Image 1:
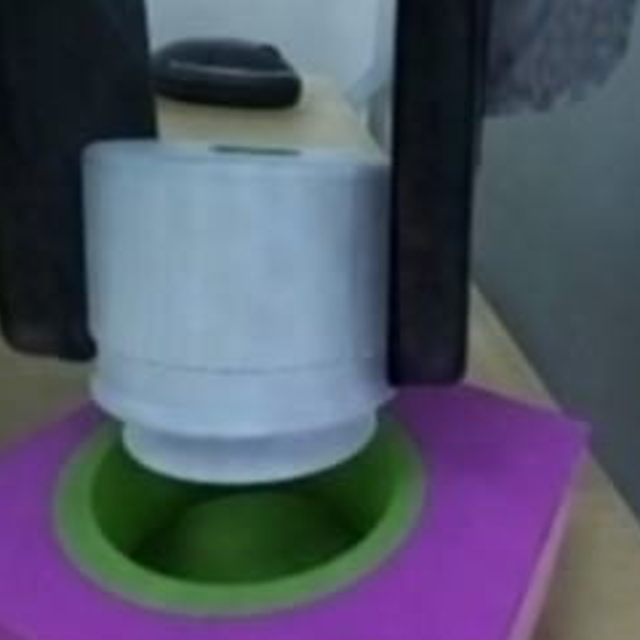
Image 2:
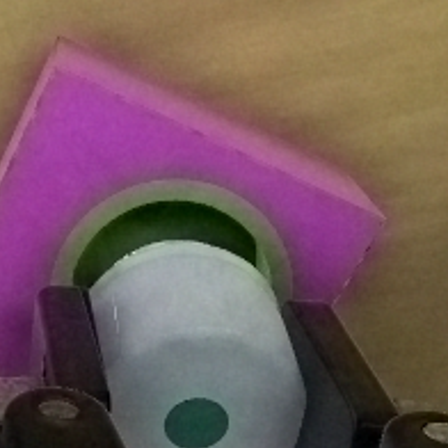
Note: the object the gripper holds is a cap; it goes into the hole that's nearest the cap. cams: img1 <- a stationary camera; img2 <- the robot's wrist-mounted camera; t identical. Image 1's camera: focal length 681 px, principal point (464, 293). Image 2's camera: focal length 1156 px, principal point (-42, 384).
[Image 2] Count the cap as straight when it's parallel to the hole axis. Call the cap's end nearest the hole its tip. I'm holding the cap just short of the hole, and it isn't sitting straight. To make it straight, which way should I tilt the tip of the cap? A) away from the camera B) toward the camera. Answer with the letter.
A
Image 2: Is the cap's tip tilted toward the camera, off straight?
Yes.
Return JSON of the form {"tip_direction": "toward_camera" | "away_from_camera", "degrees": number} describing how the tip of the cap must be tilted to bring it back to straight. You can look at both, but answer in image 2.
{"tip_direction": "away_from_camera", "degrees": 11}
